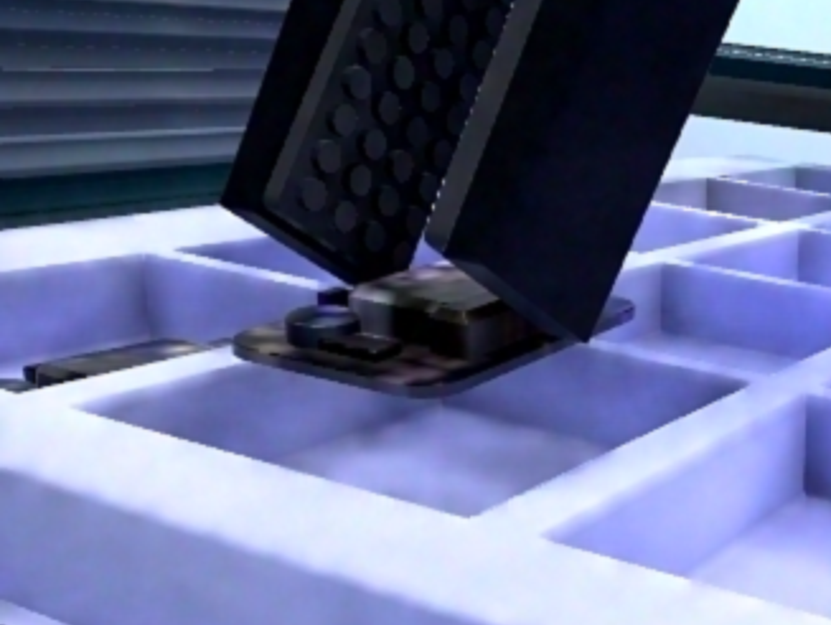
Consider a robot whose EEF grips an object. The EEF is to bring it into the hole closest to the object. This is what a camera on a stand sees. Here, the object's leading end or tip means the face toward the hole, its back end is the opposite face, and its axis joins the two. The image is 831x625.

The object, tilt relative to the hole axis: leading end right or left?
right
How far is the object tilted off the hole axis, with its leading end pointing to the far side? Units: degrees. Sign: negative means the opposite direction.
2
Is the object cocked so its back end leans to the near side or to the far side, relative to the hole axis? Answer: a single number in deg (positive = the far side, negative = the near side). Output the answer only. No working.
-2
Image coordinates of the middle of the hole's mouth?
(450, 392)
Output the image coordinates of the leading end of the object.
(451, 331)
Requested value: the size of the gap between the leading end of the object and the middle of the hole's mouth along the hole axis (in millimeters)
6.8
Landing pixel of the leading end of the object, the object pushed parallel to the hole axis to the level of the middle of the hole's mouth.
(451, 391)
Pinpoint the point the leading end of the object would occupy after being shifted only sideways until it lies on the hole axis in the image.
(450, 331)
